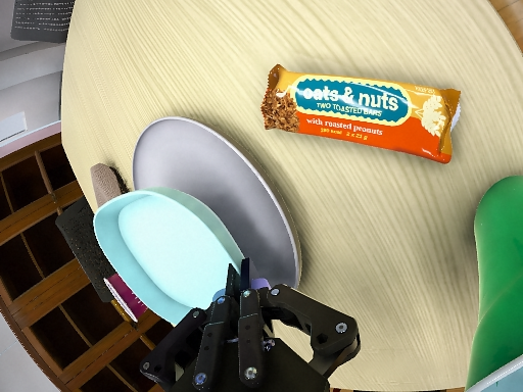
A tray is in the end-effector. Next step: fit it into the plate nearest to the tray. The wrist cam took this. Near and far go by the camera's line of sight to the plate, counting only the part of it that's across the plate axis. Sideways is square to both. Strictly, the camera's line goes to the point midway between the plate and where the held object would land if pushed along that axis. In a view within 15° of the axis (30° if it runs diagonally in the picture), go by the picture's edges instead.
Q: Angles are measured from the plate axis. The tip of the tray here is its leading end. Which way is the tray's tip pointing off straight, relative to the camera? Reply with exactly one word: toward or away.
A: away
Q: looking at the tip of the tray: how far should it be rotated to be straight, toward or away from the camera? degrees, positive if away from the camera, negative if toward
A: -11.8°
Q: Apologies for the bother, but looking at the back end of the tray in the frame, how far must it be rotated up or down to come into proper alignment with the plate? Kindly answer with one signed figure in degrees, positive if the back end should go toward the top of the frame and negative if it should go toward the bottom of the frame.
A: +10.5°
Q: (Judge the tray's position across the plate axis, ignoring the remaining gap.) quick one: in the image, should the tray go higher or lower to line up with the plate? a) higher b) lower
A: a
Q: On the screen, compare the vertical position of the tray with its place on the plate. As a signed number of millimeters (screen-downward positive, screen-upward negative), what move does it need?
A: -17 mm
